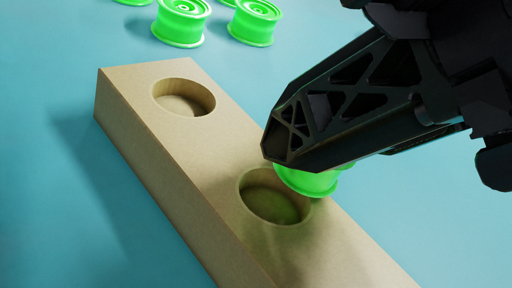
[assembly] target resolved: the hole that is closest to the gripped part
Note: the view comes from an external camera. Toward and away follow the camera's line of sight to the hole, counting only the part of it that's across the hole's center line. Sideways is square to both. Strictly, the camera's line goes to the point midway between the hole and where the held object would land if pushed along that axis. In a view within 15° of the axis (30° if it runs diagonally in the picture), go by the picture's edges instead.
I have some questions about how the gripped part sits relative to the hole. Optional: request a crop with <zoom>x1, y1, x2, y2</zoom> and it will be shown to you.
<zoom>230, 78, 440, 288</zoom>
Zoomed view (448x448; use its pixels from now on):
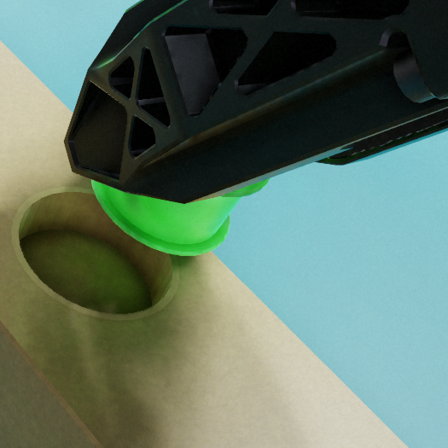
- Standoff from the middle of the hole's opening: 6 mm

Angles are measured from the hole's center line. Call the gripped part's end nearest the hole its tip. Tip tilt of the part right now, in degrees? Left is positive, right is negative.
+4°

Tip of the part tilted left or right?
Left

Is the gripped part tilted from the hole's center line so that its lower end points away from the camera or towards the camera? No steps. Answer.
Away
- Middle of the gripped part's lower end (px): (160, 196)

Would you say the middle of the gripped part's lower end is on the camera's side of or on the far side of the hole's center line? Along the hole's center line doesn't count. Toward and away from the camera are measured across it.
Far side

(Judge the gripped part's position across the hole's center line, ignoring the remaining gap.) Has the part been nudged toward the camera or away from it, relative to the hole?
Away from it

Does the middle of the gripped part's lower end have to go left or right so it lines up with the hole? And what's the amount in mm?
Left, 6 mm

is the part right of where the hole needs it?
yes
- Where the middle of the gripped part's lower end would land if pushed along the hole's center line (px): (148, 218)
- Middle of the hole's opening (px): (96, 249)
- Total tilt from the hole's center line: 5°
